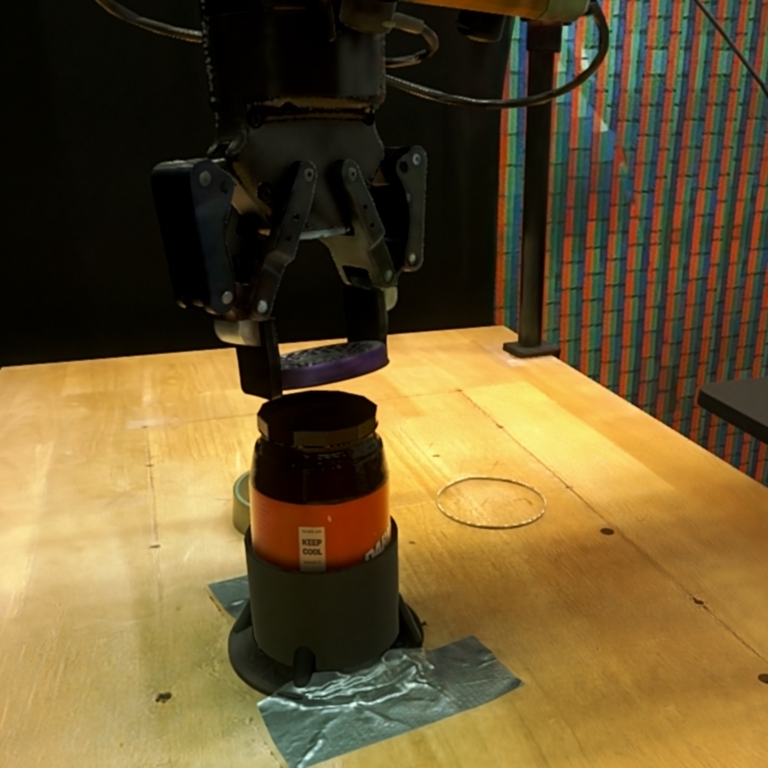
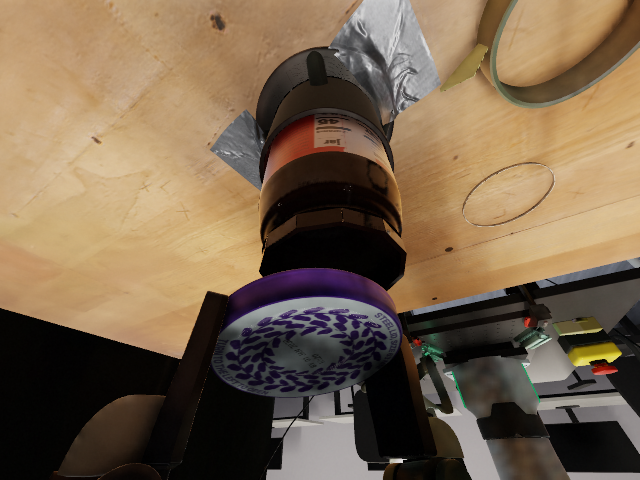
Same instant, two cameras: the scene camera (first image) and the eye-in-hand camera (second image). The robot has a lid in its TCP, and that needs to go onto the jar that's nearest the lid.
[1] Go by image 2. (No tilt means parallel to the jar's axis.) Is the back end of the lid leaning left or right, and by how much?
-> Right, 6°

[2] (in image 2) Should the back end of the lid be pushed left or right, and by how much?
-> Left, 6°

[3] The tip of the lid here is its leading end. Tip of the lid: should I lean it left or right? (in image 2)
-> Right.

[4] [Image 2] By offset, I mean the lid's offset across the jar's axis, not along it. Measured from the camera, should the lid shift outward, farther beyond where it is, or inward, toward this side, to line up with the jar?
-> Inward

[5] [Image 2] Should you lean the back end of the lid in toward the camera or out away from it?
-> away

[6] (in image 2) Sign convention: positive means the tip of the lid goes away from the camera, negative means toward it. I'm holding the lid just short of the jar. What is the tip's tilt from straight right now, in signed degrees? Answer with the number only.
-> 11

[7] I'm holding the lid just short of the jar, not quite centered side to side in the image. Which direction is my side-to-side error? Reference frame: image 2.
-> Leftward.
